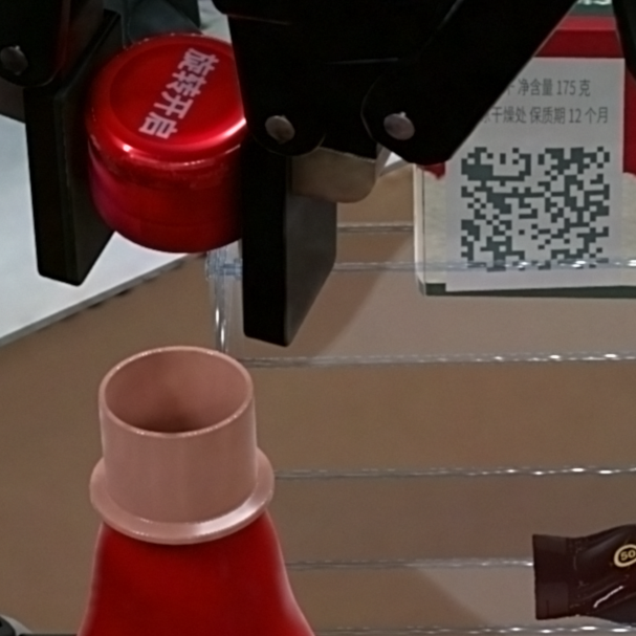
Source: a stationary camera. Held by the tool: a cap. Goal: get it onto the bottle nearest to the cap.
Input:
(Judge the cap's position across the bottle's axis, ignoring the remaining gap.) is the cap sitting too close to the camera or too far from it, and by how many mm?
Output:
too far from the camera, 10.3 mm
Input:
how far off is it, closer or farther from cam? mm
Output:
farther, 10.3 mm
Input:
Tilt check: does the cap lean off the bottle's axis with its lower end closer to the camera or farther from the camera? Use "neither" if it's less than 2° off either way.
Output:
Farther
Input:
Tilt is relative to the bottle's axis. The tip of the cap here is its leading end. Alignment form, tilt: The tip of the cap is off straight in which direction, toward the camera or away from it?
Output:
The tip is off straight by 16° away from the camera.
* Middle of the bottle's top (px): (175, 389)
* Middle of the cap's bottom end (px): (185, 184)
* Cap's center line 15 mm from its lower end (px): (181, 114)
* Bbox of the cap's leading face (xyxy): [91, 115, 280, 255]
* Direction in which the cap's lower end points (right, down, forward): [0.02, 0.60, 0.80]
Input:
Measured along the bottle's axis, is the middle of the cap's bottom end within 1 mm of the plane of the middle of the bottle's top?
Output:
No
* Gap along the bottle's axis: 29.7 mm
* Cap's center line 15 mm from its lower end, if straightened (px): (179, 96)
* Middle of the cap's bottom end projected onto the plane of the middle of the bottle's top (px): (198, 349)
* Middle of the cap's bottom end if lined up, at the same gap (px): (162, 223)
